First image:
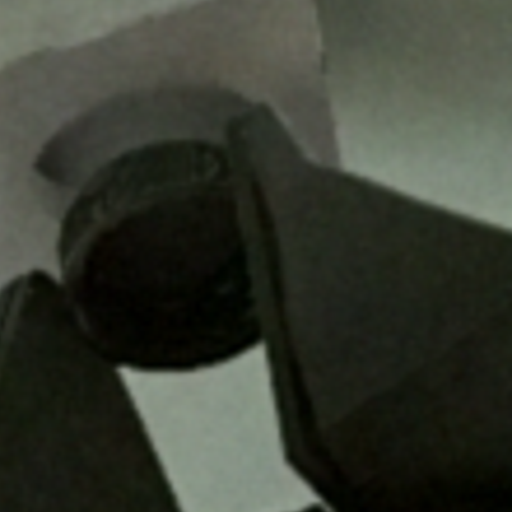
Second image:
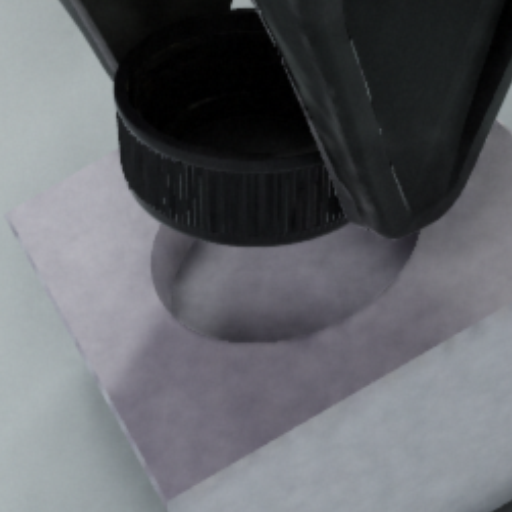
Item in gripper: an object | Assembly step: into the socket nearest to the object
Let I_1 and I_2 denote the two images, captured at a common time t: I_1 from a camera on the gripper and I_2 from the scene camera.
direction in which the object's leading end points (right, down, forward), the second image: [0.08, 0.79, 0.60]

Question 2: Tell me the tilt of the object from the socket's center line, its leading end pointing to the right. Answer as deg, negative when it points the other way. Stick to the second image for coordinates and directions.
-18

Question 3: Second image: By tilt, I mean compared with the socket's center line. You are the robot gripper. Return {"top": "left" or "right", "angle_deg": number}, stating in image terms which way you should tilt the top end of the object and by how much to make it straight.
{"top": "left", "angle_deg": 18}
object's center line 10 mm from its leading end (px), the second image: (254, 97)
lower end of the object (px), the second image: (254, 172)
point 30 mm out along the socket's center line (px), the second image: (201, 41)
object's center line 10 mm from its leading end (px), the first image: (184, 273)
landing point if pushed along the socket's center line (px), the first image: (150, 163)
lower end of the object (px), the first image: (170, 225)
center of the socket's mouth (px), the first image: (149, 162)
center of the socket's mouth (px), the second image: (282, 233)
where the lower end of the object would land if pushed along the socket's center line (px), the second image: (280, 234)

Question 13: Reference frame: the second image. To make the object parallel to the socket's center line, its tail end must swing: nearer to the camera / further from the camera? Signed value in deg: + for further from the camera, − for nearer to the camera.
-4
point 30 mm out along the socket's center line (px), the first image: (210, 352)

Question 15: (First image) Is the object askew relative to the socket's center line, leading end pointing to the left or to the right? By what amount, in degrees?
1° right

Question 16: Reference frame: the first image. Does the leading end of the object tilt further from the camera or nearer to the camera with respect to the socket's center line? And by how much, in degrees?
19° further

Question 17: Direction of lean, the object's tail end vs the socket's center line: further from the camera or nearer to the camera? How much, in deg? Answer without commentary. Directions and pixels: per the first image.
19° nearer
